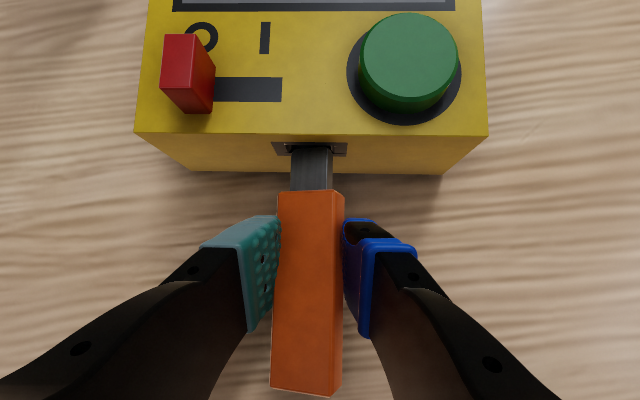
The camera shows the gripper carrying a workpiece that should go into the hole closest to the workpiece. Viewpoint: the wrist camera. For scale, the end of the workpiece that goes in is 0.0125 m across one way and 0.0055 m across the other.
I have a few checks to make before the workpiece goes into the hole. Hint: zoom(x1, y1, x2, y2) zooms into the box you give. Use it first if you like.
zoom(180, 110, 400, 330)
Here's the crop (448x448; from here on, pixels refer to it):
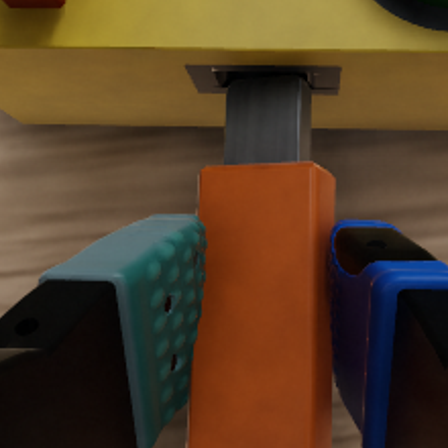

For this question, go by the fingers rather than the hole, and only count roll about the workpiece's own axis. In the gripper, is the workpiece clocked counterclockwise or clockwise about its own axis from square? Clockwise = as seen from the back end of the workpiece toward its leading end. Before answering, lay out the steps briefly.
Across its leading end, its midline runs from (233, 83) to (306, 77)
Square in the fingers, that would run from (229, 80) to (308, 81)
So it's rolled about 18° counterclockwise
So: Counterclockwise

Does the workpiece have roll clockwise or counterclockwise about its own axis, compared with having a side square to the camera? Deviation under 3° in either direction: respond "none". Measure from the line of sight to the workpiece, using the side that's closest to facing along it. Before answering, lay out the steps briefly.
Across its leading end, its midline runs from (233, 83) to (306, 77)
Square to the camera, that would run from (229, 79) to (308, 81)
So it's rolled about 22° counterclockwise
So: Counterclockwise

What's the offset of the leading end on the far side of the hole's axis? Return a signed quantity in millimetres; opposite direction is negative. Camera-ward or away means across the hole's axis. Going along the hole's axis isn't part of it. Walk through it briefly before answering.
Leading end at (269, 80), hole at (265, 80)
Gap along the axis ≈ 0.8 mm
Pushed straight in, it lands at (269, 75)
Its miss has a component of 4.8 px to the near side
Scale that way ≈ 1.96 px/mm
Offset = 4.8 / 1.96 = 2.4 mm
So: -2.4

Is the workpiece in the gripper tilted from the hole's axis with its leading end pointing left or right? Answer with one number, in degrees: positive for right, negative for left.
0

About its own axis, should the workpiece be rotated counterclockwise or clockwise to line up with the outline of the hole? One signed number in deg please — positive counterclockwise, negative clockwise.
-19

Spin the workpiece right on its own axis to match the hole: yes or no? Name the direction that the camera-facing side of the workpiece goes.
Yes

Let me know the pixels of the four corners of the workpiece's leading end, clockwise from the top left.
(225, 78), (300, 72), (312, 82), (240, 88)

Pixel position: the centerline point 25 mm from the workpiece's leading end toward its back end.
(264, 238)

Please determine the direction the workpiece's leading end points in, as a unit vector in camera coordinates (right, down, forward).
[0.02, -0.99, 0.16]

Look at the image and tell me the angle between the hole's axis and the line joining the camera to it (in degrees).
72°

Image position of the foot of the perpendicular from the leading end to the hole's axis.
(265, 85)
